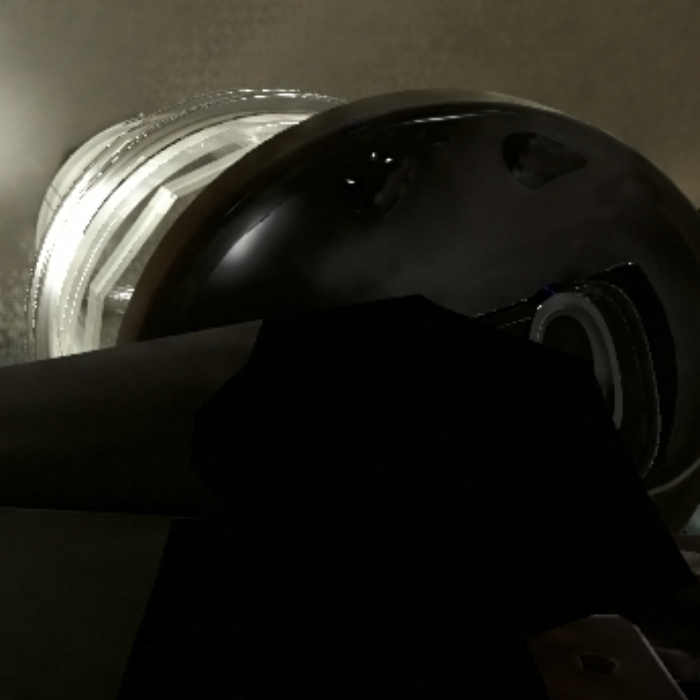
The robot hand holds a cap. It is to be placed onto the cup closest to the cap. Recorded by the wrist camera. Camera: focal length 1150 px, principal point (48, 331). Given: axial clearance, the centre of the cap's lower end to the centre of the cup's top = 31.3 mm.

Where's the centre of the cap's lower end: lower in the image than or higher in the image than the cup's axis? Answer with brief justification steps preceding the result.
Leading end at (405, 390), cup at (314, 372)
Gap along the axis ≈ 31.3 mm
Pushed straight on, it lands at (340, 344)
Its miss has a component of 28.1 px up in the image
Scale that way ≈ 5.11 px/mm
Offset = 28.1 / 5.11 = 5.5 mm
So: higher
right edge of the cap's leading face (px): (693, 385)
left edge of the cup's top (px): (83, 378)
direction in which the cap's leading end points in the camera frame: [-0.07, -0.33, 0.94]
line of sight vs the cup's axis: 24 degrees
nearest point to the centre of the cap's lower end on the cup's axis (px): (375, 423)
